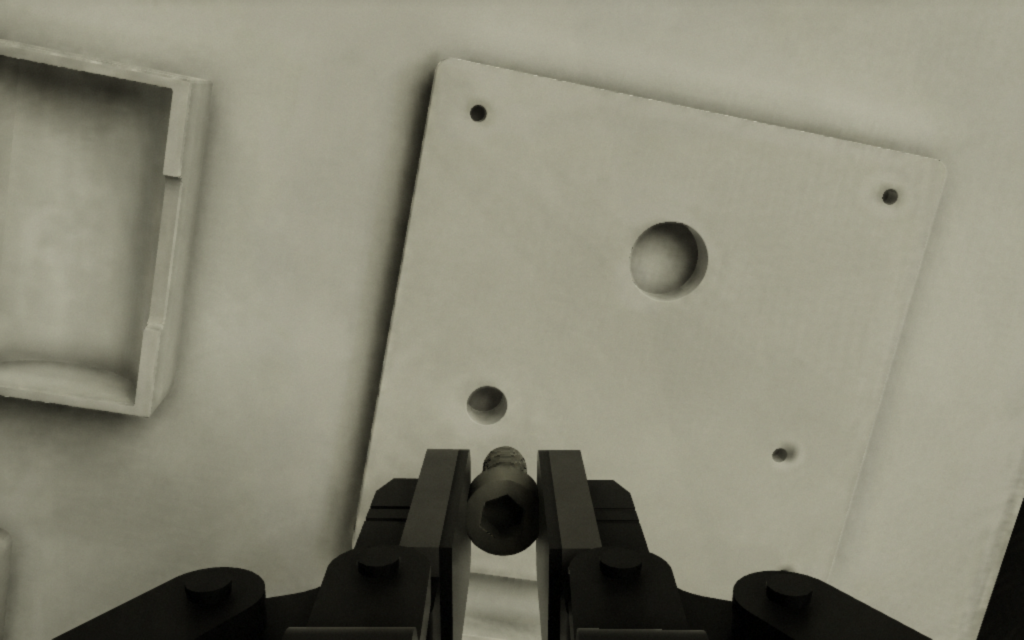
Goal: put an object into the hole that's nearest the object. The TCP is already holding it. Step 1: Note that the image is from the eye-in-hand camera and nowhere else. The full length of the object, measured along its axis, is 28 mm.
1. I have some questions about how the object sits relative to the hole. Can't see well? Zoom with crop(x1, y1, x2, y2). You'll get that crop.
crop(320, 310, 600, 590)
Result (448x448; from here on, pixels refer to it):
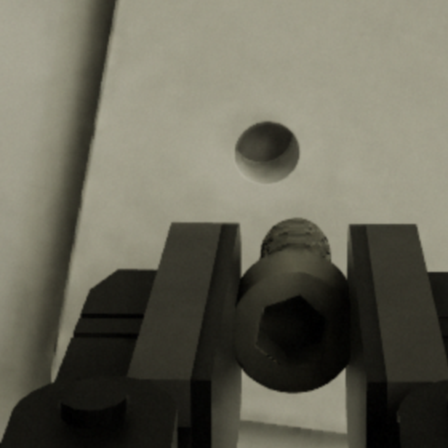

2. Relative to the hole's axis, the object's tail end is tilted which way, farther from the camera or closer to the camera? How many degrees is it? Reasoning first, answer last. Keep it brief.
If it were straight, the object would be seen about 23° from end-on
It's seen about 16° from end-on
Its tail end leans 23 - 16 = 7° closer to the camera, so its leading end points farther from the camera
=> 7° closer

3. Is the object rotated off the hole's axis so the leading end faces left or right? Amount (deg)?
5° right

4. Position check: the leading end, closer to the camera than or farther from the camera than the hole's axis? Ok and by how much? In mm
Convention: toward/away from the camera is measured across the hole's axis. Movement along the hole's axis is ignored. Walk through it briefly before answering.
Leading end at (295, 251), hole at (267, 153)
Gap along the axis ≈ 34.3 mm
Pushed straight in, it lands at (271, 155)
Its miss has a component of 3.3 px farther from the camera
Scale that way ≈ 7.02 px/mm
Offset = 3.3 / 7.02 = 0.5 mm
=> 0.5 mm farther

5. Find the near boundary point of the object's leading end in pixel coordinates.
(288, 218)

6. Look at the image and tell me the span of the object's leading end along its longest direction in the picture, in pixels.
70

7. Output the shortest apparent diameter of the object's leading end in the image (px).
67

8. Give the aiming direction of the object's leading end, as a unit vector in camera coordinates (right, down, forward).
[0.00, -0.13, 0.99]

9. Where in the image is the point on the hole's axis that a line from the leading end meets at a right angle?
(290, 249)
